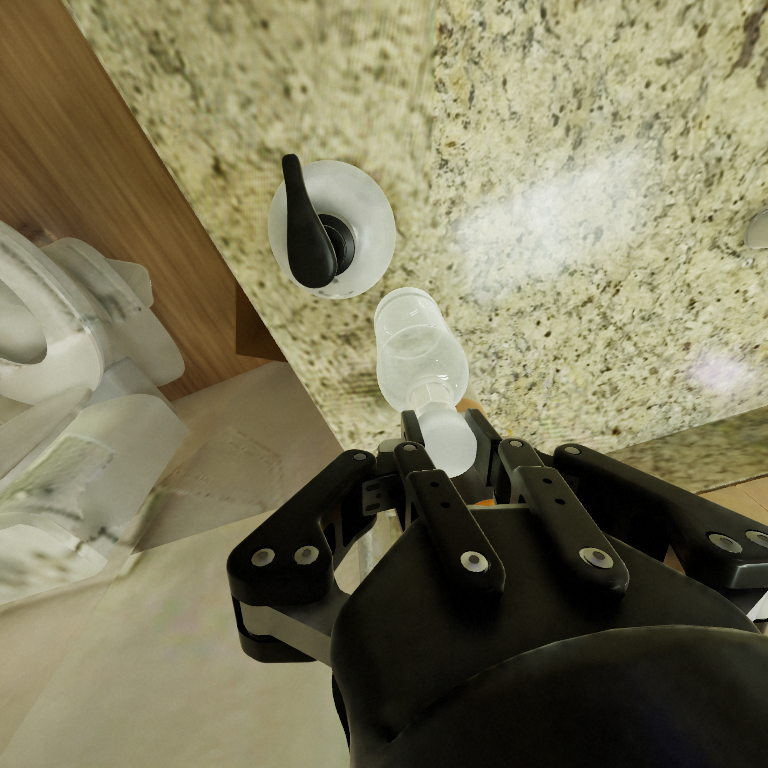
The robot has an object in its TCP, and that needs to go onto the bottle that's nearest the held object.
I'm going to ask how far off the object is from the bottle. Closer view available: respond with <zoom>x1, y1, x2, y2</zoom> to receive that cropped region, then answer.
<zoom>370, 370, 480, 480</zoom>
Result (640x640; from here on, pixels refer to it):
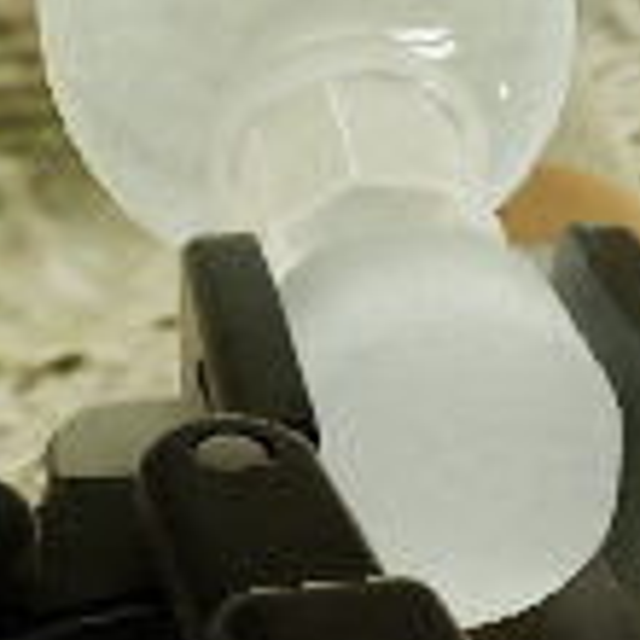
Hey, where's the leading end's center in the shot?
(406,371)
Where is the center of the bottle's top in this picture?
(379,274)
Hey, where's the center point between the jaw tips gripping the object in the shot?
(398,330)
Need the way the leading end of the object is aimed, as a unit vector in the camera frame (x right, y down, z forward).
[-0.04, -0.32, 0.95]
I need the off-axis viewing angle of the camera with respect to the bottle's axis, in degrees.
38.3°
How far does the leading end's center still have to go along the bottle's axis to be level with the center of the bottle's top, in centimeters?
1.2 cm
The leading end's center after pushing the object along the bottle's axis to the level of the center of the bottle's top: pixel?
(382,290)
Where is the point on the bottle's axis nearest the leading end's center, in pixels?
(403,355)
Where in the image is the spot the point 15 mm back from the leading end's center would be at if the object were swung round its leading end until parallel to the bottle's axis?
(441,491)
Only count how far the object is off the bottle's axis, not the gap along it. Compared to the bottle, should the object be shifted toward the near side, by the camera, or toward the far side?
Toward the near side, 2 mm.
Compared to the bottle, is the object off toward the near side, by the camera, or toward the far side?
Toward the far side, 2 mm.
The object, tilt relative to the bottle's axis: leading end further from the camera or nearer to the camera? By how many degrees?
further, 12.1°
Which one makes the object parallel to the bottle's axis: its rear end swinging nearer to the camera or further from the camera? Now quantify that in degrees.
further, 12.1°
